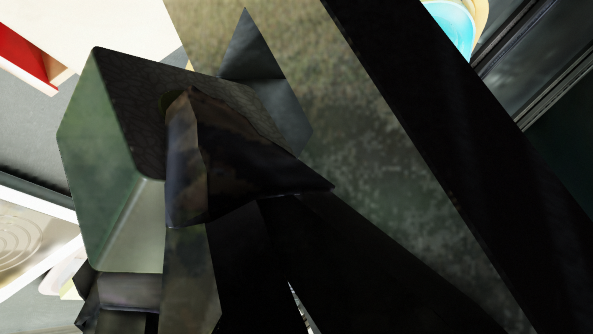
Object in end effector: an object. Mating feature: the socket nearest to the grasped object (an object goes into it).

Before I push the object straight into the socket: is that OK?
No. Tilt the object's tail end 12° toward the bottom of the picture and 6° to the far side, pivoting on its leading end. Twist it 9° clockwise, as seen from its tail end. Move the object 16.5 mm toward the top of the picture and 8.7 mm to the far side. Then slide it straight in.
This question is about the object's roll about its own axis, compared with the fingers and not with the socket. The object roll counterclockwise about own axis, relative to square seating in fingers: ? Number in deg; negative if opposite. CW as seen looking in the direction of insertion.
10
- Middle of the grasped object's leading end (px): [261, 176]
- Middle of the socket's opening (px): [258, 101]
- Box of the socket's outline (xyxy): [214, 4, 314, 200]
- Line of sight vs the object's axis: 54°
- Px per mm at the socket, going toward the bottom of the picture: 4.4
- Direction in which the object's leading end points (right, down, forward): [0.77, 0.13, 0.63]
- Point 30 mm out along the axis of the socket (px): [129, 103]
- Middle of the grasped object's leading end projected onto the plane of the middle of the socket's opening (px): [282, 175]
